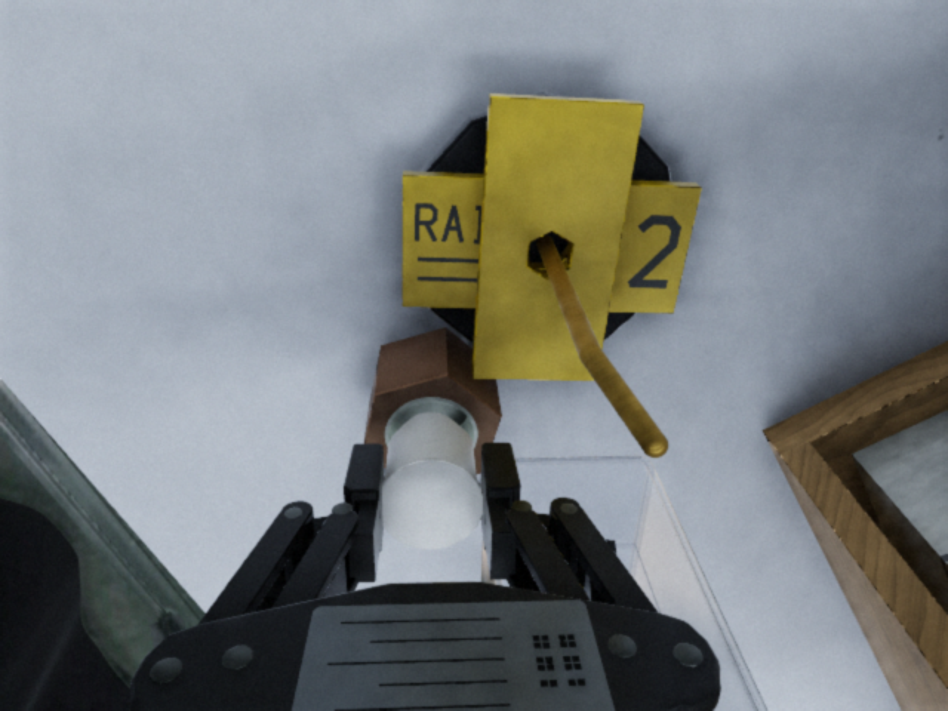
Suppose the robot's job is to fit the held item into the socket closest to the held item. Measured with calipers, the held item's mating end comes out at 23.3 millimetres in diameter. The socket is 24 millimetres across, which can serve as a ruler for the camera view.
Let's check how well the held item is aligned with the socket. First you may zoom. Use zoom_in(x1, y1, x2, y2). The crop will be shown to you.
zoom_in(340, 360, 550, 570)
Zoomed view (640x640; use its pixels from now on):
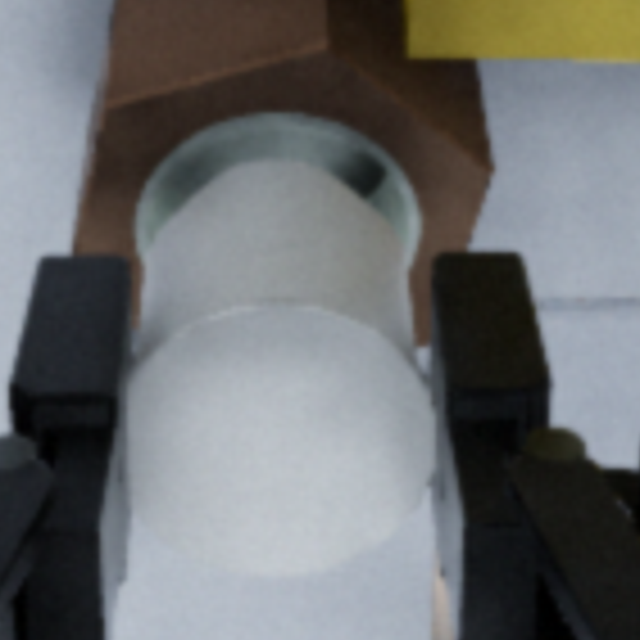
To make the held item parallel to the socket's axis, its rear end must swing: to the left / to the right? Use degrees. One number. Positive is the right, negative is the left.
0
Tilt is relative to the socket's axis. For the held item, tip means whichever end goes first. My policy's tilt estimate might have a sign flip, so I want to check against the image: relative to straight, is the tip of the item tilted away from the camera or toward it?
The tip is tilted away from the camera.
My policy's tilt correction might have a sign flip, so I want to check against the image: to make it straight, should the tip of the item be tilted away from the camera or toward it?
The tip should be tilted toward the camera.
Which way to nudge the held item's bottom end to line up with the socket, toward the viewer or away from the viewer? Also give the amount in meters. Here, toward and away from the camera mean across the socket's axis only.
0.0004 m toward
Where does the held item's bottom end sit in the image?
(276, 274)
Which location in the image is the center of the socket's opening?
(278, 230)
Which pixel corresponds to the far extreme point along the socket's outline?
(278, 332)
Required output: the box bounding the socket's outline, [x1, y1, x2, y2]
[146, 122, 408, 332]
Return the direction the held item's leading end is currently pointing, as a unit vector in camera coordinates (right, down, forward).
[-0.06, -0.39, 0.92]
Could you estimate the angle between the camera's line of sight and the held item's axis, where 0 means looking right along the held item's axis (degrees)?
31
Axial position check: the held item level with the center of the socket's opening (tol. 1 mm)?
no
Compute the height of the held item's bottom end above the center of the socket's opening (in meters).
0.0060
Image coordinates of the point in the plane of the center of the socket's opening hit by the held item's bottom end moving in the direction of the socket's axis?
(276, 234)
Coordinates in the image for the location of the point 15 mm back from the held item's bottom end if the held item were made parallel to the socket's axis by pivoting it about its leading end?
(276, 385)
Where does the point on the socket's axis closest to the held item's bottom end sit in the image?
(278, 271)
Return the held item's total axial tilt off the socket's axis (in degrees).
7
